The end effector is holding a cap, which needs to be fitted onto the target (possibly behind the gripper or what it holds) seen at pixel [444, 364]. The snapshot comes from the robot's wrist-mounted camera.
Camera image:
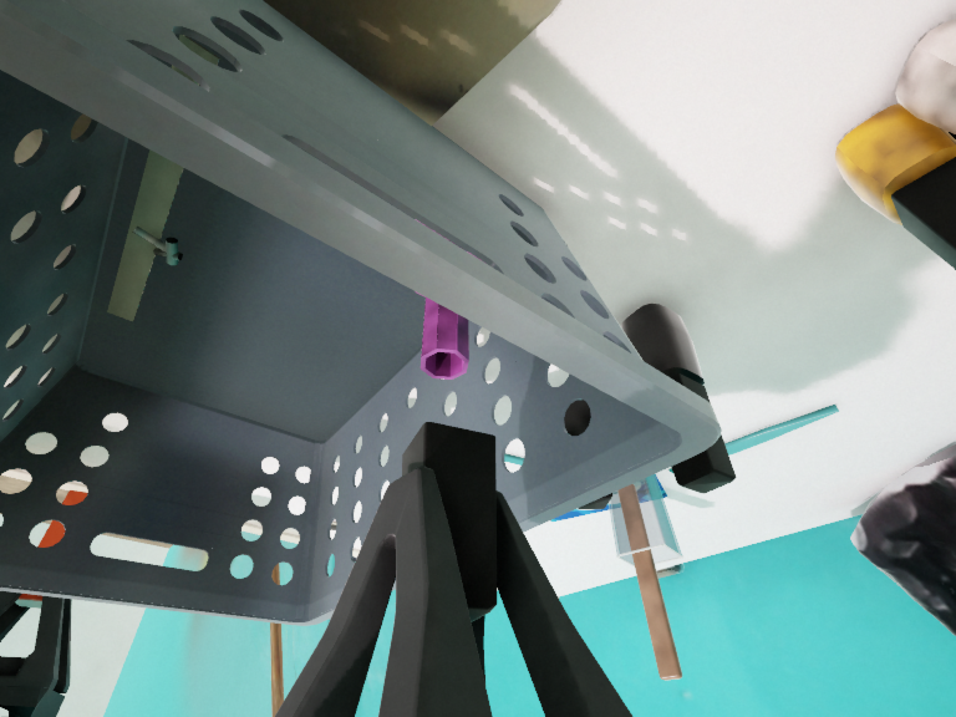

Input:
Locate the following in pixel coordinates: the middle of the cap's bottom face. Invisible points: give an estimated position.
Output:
(447, 447)

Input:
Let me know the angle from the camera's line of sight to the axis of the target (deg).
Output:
51

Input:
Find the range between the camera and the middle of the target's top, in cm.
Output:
14.3 cm

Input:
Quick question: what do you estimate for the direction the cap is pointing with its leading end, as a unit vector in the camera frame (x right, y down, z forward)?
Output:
[-0.04, -0.76, 0.64]

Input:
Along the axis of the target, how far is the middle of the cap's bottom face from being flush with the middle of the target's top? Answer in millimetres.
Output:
27.9 mm

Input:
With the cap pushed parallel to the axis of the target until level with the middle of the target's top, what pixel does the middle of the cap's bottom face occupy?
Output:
(449, 365)

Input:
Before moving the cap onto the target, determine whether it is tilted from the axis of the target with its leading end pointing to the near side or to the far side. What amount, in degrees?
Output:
0°

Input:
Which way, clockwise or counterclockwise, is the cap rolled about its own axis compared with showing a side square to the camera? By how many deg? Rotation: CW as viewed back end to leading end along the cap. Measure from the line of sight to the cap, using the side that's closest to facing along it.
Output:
22° clockwise
